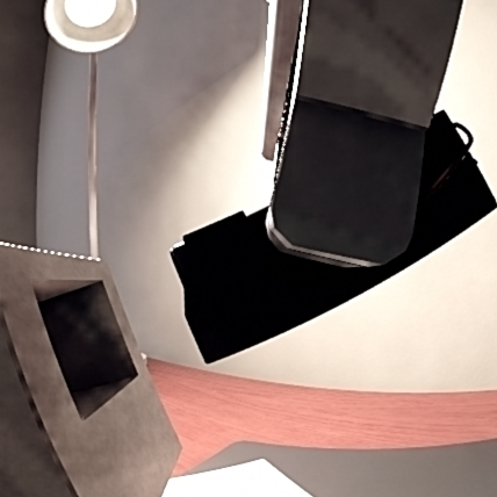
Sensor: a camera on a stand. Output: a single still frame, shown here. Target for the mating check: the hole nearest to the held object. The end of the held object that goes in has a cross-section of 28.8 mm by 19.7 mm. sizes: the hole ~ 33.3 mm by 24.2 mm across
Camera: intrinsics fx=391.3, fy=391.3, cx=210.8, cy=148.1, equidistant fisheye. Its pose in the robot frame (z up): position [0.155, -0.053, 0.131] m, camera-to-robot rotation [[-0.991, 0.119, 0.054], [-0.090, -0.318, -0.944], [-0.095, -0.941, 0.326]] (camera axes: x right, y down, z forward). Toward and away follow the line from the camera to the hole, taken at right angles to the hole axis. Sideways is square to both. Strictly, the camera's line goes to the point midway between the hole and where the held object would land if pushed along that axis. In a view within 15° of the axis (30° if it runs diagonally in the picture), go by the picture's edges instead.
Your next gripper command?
Turn the held object 2.0° counterclockwise, as seen from its rear end. Then push it straight in.
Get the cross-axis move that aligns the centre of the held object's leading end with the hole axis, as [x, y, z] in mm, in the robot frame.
[0.1, 0.4, 0.2]
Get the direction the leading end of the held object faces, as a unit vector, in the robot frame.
[0.95, 0.00, -0.30]
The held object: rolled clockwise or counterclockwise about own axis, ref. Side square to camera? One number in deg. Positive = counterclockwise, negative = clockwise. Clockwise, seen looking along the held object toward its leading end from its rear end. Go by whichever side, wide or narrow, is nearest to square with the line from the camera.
-0.9
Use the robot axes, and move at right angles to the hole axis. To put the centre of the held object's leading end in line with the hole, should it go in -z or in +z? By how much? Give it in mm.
0.2 mm +z
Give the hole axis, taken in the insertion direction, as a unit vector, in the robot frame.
[0.96, 0.00, -0.28]
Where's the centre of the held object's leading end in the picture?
(194,304)
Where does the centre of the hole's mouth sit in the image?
(93,337)
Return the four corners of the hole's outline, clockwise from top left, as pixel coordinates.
(30,278), (102,280), (138,375), (82,422)
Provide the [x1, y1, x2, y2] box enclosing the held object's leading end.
[163, 253, 220, 363]
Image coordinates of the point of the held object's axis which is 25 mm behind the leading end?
(317,249)
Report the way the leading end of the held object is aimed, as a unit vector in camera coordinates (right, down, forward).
[-0.92, 0.40, -0.05]
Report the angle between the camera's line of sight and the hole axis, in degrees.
66.2
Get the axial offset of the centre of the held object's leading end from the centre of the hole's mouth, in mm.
21.1
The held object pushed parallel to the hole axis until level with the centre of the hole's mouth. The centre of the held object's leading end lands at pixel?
(94,338)
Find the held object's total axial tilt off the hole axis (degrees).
1.2
